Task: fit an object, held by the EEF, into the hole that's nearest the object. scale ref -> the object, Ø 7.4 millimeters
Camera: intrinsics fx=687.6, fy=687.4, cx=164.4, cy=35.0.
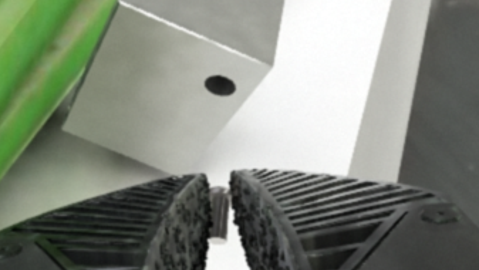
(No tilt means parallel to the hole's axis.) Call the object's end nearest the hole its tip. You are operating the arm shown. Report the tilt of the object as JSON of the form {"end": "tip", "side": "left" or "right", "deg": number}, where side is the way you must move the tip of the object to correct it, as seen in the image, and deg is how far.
{"end": "tip", "side": "right", "deg": 7}

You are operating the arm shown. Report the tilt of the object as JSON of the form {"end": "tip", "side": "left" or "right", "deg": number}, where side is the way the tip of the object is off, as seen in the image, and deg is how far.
{"end": "tip", "side": "left", "deg": 7}

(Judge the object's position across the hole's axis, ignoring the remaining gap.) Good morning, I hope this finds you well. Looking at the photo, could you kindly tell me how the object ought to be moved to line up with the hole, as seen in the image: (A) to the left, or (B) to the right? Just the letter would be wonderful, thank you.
A

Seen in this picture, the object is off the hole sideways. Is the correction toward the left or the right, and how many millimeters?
Toward the left, 5.5 mm

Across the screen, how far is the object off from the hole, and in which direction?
5.5 mm to the right

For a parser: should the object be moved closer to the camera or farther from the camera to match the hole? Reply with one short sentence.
It should be moved farther from the camera.

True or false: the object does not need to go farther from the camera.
False
